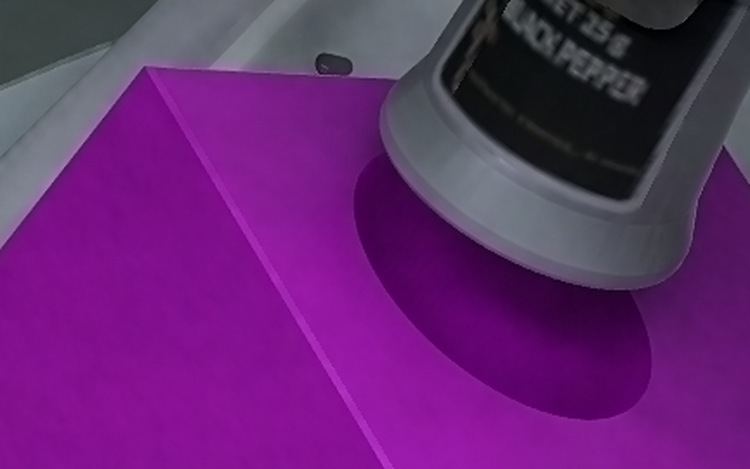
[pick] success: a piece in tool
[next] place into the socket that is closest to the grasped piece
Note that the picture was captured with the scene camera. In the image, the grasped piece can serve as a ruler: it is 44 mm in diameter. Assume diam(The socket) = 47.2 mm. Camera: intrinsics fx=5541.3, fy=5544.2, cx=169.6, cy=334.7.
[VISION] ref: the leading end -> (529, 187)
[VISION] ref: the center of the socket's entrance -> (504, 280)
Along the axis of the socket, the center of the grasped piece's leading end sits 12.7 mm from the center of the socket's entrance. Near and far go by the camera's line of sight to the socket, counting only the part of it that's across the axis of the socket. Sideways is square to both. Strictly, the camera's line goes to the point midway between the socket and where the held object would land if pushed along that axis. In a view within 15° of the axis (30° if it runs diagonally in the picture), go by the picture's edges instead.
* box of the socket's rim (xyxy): [354, 146, 650, 419]
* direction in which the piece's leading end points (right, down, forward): [-0.40, 0.77, 0.49]
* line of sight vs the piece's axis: 63 deg
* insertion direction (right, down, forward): [-0.53, 0.65, 0.55]
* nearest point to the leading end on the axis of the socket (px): (559, 217)
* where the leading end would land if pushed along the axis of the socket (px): (474, 251)
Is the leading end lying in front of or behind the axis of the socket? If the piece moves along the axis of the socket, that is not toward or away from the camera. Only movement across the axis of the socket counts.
behind
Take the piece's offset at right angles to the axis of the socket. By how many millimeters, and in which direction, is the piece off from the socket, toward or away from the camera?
0.8 mm away from the camera
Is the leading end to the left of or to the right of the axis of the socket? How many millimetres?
5.4 mm left
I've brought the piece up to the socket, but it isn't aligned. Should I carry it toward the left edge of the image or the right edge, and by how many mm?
The right edge, 5.4 mm
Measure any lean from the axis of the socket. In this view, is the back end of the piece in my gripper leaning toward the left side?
Yes
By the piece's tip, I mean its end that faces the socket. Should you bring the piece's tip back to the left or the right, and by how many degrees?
The left, 11°
